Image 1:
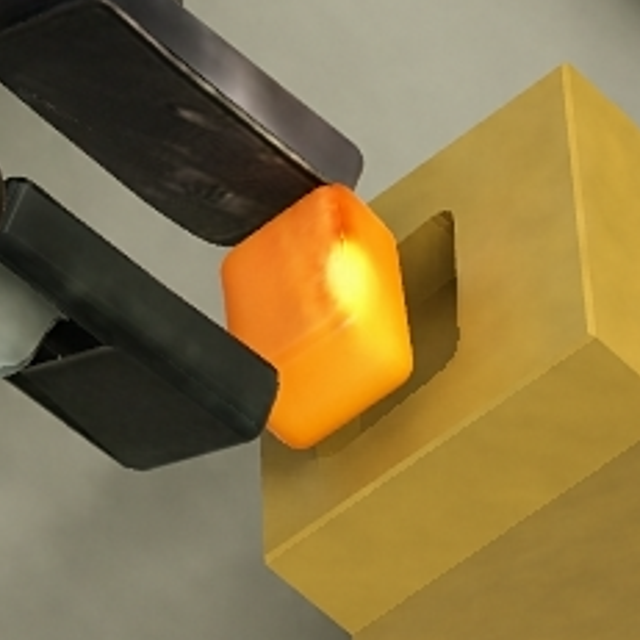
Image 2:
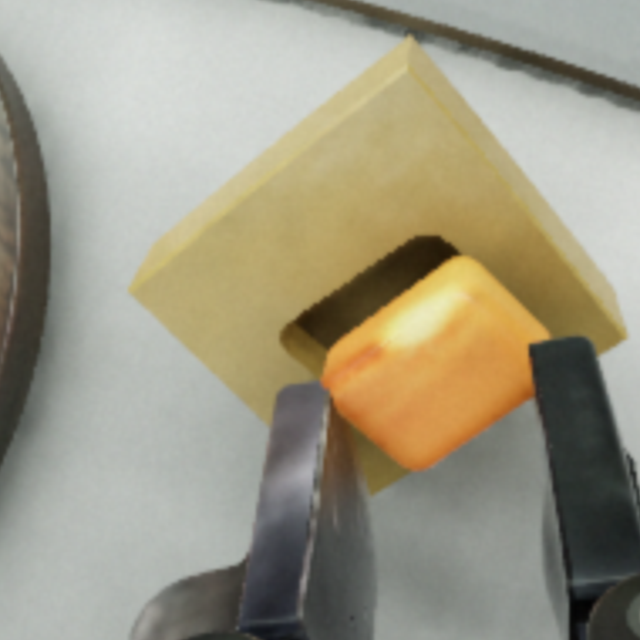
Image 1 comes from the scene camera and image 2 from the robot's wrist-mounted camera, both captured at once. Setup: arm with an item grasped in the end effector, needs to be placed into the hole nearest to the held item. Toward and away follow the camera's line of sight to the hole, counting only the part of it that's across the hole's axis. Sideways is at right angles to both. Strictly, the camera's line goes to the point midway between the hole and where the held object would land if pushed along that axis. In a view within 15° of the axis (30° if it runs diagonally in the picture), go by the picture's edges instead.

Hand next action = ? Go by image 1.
Swing the item's rear end 9° further from the camera, pivoting on its leading end. Move the item 3.3 mm toward the top of the picture and 2.4 mm further from the camera. Then guide it straight in.
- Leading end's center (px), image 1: (352, 348)
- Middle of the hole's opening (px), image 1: (385, 333)
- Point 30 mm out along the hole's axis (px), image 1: (186, 162)
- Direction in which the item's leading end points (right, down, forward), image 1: [0.58, 0.50, 0.64]
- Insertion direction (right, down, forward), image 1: [0.66, 0.55, 0.51]
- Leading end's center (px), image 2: (436, 341)
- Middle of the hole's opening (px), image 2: (404, 333)
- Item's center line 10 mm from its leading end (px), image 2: (441, 375)
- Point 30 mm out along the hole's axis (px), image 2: (393, 491)
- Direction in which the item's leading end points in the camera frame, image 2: [0.01, -0.43, 0.90]
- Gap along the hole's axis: 3.1 mm
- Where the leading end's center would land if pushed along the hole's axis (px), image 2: (436, 328)
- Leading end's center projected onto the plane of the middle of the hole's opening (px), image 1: (373, 365)
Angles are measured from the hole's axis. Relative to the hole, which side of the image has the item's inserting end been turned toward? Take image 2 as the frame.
Left
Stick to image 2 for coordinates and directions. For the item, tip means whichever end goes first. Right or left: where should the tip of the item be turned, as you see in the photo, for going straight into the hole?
right
